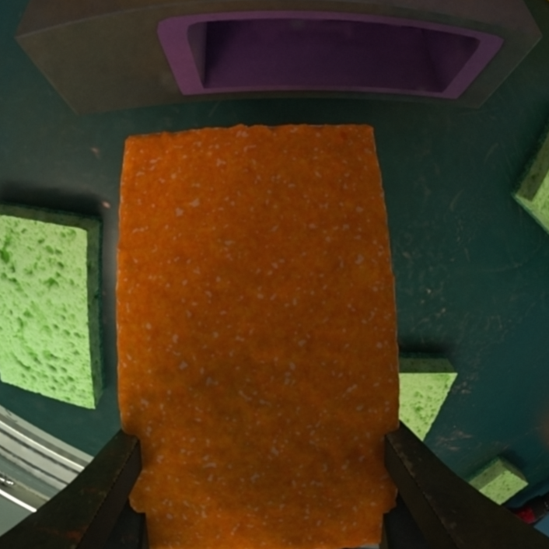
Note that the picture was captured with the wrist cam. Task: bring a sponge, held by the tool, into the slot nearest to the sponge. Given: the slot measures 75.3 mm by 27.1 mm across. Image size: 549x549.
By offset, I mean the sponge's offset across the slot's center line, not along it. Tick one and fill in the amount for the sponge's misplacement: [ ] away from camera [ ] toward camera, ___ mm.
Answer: Away from camera, 18.5 mm
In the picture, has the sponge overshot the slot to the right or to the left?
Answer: It has overshot to the left.
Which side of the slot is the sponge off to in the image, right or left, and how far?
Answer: Left, 26.7 mm
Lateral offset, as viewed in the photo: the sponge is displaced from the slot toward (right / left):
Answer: Left
